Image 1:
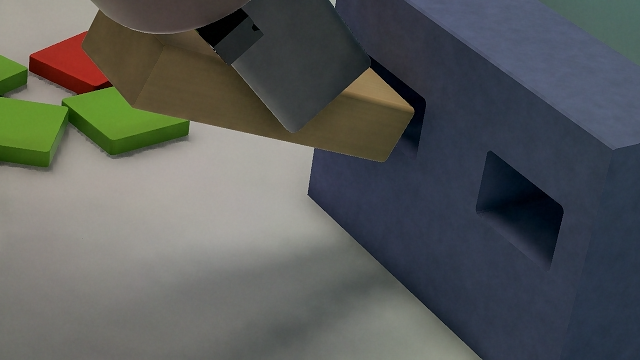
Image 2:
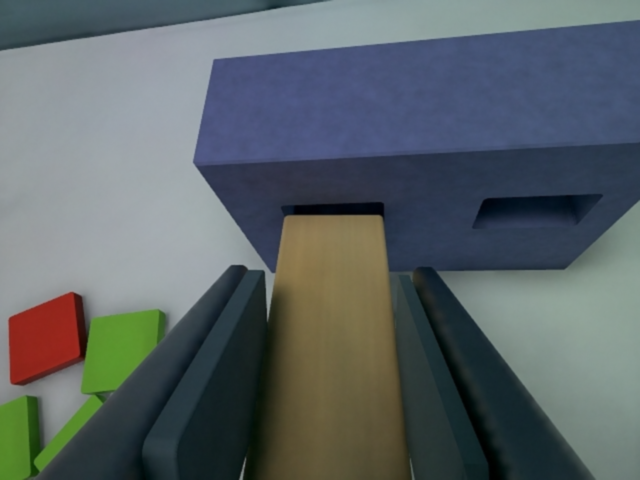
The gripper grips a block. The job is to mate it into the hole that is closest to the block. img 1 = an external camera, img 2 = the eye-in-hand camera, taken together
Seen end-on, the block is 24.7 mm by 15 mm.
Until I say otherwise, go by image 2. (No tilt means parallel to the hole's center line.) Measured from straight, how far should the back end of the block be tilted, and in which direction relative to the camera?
22°, away from the camera
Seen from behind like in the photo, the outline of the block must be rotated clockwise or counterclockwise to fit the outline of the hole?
counterclockwise
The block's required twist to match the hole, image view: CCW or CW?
CCW
